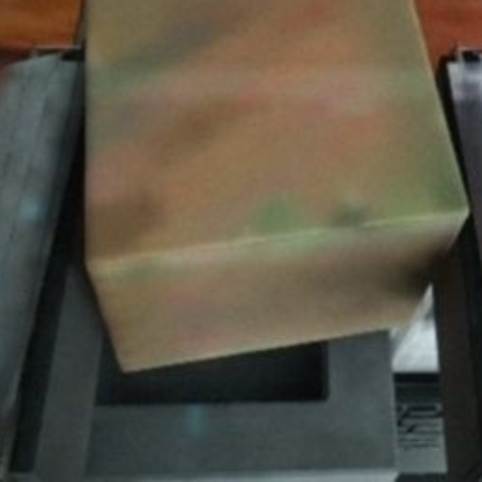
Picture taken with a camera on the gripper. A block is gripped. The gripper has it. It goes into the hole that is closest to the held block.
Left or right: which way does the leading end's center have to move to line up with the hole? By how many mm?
Left, 5.8 mm
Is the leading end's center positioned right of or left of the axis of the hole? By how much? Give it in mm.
Right, 5.8 mm
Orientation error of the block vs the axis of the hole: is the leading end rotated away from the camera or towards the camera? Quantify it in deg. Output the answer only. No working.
Away, 0.7°
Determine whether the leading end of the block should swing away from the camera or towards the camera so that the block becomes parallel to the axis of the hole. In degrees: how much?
Towards, 0.7°
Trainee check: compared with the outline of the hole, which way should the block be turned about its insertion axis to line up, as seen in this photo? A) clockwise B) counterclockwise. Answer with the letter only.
A
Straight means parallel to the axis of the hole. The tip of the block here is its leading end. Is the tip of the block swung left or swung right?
It's swung left.
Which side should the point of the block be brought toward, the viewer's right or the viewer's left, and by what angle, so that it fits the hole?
The viewer's right, 1.5°
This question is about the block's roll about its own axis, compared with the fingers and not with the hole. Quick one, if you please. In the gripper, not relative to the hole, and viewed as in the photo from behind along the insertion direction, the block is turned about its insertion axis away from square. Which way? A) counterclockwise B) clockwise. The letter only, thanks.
A
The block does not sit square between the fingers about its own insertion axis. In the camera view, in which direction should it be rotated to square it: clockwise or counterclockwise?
Clockwise
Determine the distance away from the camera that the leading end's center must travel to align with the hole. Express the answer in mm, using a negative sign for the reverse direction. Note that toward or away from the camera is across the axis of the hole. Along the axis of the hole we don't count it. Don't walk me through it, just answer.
+3.0
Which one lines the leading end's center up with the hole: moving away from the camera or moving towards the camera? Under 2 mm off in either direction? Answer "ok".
Away
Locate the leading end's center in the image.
(254, 210)
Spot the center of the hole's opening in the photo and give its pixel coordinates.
(210, 275)
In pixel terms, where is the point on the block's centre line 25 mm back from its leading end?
(262, 98)
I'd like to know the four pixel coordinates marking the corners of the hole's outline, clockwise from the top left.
(107, 165), (325, 166), (329, 401), (70, 406)
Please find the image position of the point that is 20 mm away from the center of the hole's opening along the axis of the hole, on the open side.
(204, 215)
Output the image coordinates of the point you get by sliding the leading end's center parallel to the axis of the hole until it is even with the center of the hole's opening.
(254, 292)
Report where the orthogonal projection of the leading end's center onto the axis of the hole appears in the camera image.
(201, 189)
